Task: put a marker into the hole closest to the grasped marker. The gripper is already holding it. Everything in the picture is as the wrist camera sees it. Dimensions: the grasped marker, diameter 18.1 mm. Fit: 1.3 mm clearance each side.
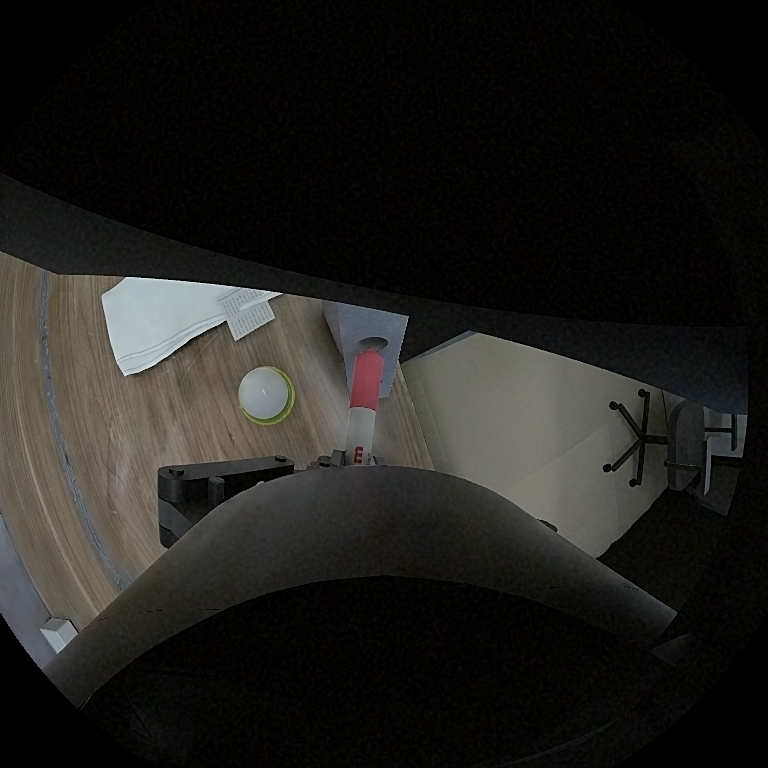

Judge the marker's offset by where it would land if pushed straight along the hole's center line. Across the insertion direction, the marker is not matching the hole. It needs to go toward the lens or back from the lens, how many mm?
Toward the lens, 4 mm.
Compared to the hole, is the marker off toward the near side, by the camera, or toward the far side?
Toward the far side, 4 mm.
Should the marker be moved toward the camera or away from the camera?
toward the camera
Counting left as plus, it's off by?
1 mm
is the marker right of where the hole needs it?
no
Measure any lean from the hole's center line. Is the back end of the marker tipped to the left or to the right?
left
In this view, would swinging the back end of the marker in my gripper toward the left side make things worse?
Yes
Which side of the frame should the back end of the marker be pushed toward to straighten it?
Right
